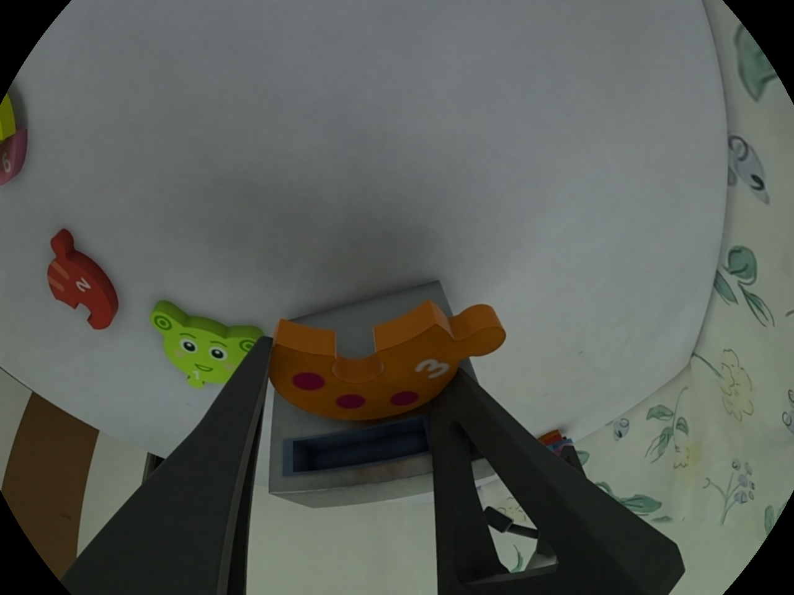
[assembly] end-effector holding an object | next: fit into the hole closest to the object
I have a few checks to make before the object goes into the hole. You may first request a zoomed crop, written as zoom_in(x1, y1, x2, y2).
zoom_in(220, 250, 540, 570)
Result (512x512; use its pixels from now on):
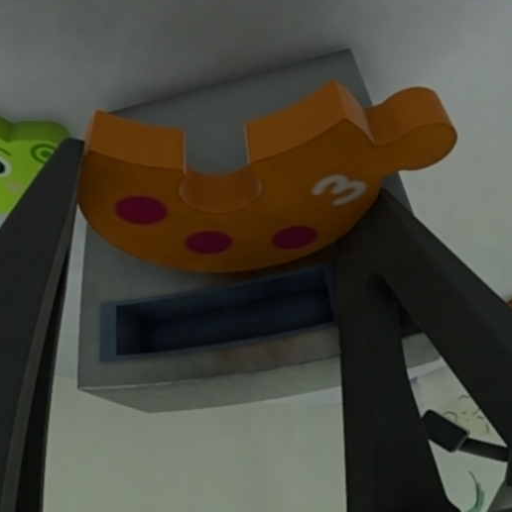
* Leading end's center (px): (268, 249)
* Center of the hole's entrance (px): (216, 316)
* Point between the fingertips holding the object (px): (226, 188)
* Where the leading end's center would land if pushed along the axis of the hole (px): (270, 253)
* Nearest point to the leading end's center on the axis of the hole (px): (212, 313)

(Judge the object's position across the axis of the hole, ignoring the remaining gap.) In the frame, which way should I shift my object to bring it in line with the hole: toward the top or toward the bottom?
bottom

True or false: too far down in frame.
False

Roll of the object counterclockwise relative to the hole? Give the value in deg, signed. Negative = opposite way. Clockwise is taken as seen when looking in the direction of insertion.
0

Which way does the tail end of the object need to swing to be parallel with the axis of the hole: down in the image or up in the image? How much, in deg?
1 deg down

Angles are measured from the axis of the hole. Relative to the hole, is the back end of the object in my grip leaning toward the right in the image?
No

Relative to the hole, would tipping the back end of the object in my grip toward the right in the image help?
Yes
